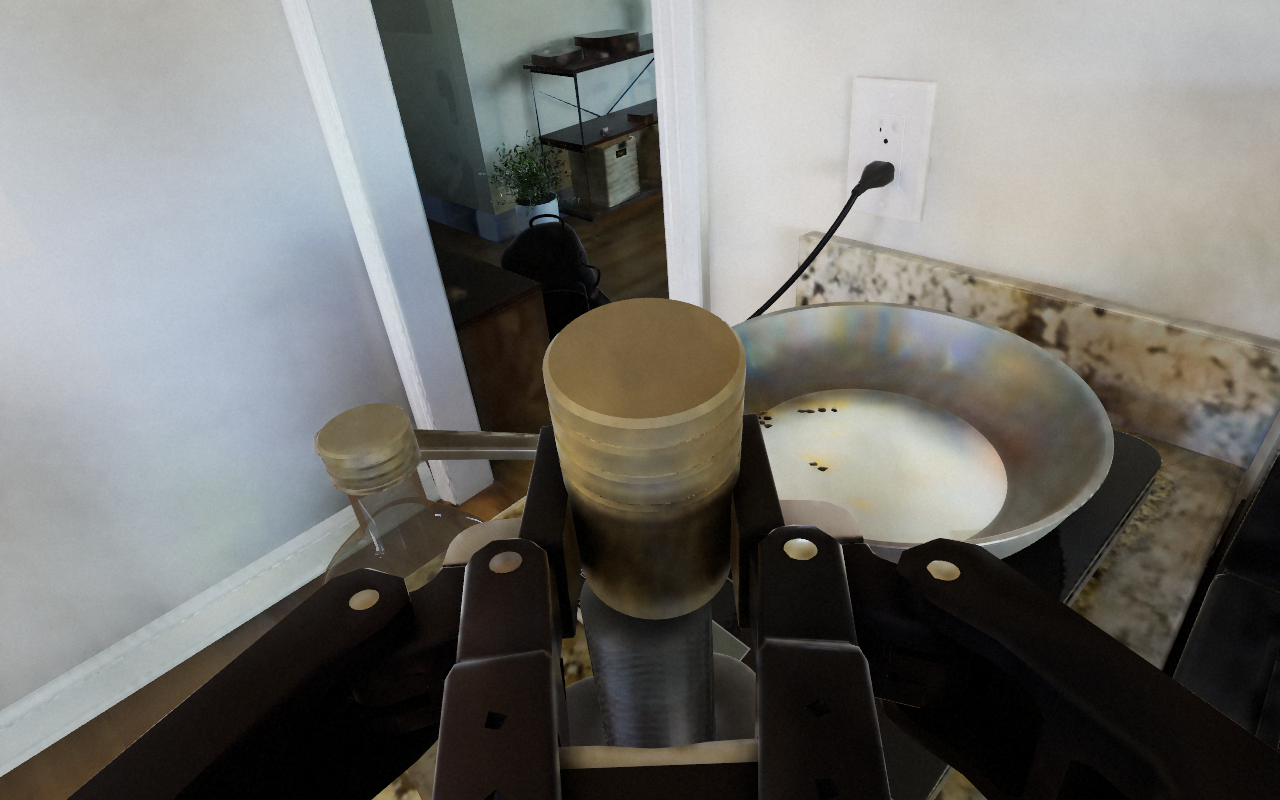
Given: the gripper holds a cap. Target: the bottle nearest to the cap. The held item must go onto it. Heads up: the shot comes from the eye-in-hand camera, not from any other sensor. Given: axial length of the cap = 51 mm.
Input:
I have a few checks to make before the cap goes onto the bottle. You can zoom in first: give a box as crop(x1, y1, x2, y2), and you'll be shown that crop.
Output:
crop(340, 120, 1020, 800)
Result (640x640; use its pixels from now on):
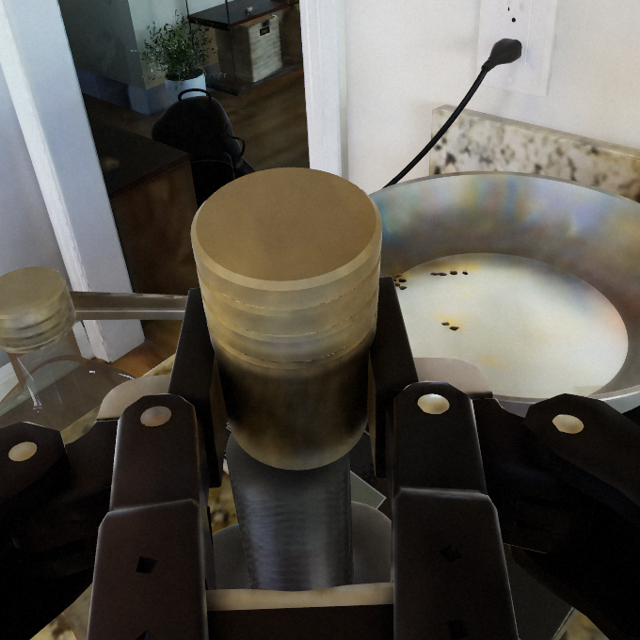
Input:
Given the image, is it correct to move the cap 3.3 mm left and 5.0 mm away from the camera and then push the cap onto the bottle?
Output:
No. Swing the cap's top 7.9° away from the camera, pivoting on its lower end. Then make that move, and guide it straight on.
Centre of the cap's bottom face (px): x=297, y=407
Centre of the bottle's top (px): x=287, y=446
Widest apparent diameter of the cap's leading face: 142 px
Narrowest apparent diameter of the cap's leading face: 118 px
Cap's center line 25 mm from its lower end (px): x=292, y=327
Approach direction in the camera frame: [0.08, 0.82, 0.57]
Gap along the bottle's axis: 18.0 mm
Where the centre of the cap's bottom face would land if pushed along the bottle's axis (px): x=303, y=462
